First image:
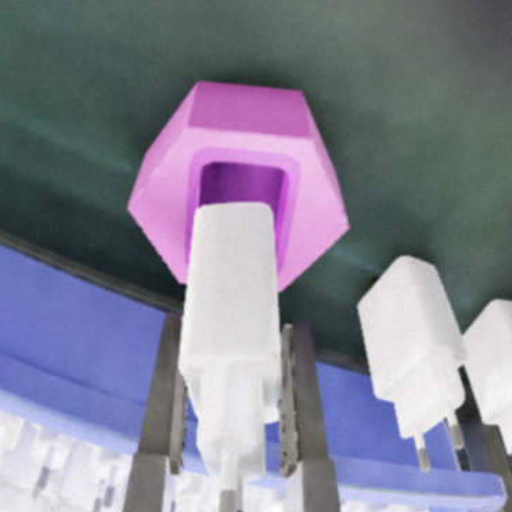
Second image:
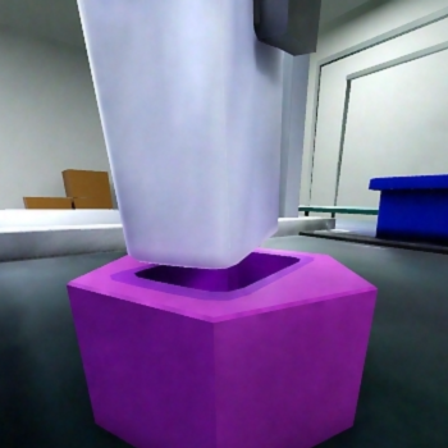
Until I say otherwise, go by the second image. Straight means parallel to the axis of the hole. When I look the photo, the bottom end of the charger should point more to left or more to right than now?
left
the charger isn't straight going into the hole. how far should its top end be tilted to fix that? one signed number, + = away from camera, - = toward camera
+5°
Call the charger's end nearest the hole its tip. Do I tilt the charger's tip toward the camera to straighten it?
Yes.
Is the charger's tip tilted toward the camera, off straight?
No.
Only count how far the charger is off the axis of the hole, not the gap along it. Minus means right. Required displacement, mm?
-3 mm
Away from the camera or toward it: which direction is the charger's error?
Toward the camera.
